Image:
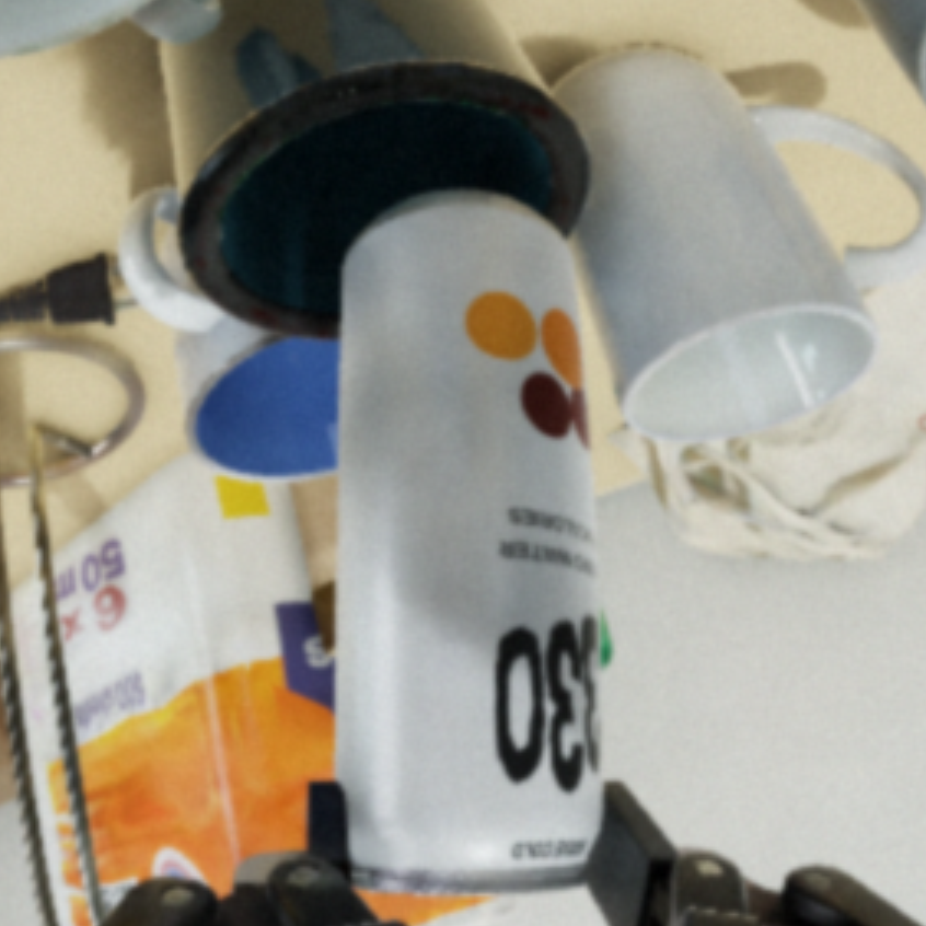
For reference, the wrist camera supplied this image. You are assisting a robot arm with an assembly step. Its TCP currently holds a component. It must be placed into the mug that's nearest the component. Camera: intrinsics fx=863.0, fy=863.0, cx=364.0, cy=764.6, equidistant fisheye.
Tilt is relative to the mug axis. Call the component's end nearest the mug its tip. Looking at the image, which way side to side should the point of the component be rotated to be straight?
Left
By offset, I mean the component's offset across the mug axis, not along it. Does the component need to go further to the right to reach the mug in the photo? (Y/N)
N
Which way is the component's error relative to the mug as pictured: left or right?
Right
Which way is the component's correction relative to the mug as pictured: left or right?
Left
